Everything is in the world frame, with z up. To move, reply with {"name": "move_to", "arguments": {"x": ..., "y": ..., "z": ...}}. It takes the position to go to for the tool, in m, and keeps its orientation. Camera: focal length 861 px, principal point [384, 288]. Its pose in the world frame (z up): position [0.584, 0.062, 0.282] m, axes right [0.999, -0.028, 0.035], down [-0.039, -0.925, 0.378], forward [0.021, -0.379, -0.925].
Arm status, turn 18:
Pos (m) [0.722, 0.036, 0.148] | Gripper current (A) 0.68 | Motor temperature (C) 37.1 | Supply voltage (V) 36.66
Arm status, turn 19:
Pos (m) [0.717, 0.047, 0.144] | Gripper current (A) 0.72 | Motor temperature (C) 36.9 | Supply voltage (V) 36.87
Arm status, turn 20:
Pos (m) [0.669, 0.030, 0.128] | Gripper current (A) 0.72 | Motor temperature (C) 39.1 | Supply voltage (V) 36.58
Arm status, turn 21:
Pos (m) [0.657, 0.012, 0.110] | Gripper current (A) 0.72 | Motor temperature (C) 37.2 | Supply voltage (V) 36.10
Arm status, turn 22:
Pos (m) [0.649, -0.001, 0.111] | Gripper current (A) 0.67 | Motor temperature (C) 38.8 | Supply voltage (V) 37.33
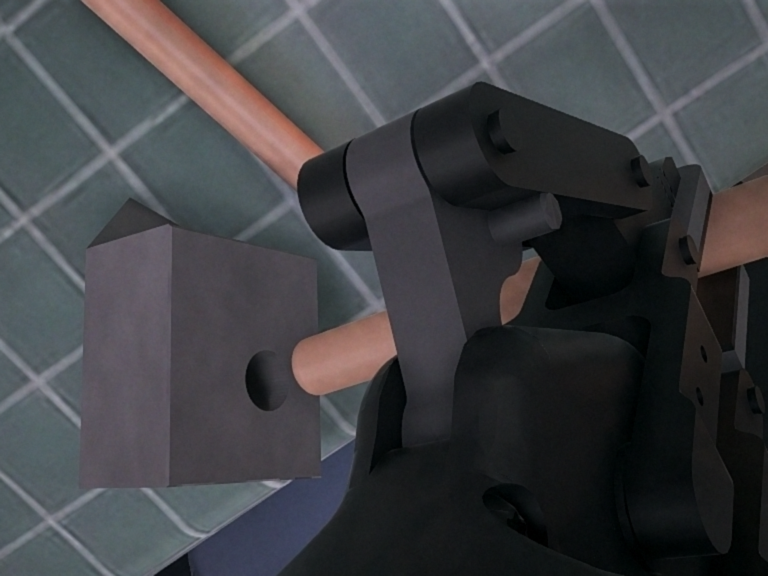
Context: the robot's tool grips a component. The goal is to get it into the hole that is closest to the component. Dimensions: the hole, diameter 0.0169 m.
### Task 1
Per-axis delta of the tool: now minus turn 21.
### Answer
[-0.008, -0.013, 0.001]
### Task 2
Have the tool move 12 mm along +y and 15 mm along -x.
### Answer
{"name": "move_to", "arguments": {"x": 0.634, "y": 0.011, "z": 0.111}}
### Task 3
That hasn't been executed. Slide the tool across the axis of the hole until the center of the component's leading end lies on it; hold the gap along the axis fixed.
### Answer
{"name": "move_to", "arguments": {"x": 0.648, "y": -0.002, "z": 0.113}}
